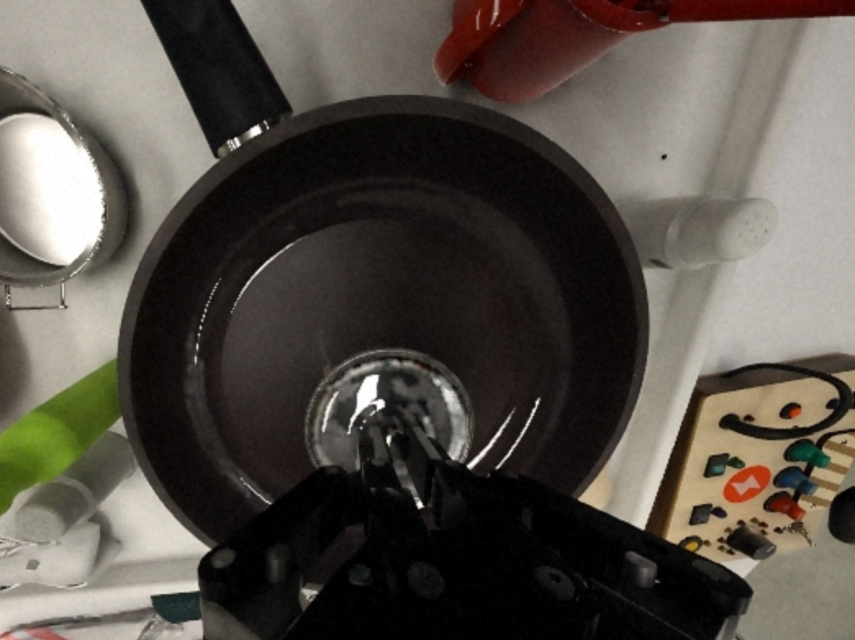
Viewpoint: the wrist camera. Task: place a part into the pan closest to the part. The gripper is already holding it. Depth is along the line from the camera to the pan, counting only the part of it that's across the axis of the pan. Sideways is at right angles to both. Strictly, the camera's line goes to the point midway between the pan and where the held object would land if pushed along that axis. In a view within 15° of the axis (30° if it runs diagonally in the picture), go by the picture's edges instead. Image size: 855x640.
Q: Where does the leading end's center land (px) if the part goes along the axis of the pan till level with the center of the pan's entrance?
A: (383, 418)
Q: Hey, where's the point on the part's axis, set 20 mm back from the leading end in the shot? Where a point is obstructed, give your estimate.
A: (395, 445)
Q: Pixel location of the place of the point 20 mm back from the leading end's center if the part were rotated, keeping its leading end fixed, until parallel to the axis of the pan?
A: (397, 451)
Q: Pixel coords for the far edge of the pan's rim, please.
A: (458, 570)
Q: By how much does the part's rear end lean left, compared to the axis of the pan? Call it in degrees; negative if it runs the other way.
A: 0.0
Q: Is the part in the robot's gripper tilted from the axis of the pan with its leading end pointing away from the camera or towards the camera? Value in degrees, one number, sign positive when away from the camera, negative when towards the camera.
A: 9.1
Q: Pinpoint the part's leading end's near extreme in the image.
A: (354, 354)
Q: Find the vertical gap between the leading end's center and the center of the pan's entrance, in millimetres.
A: 12.9 mm
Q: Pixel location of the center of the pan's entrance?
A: (388, 413)
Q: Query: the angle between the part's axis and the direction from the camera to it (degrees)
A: 25.4°
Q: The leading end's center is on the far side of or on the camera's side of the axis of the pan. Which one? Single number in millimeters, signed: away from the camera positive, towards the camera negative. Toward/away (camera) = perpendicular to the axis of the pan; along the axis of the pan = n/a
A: 1.8
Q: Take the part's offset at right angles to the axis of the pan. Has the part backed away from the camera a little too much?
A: Yes
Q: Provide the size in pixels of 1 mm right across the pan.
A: 1.7
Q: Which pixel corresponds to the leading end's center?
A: (388, 429)
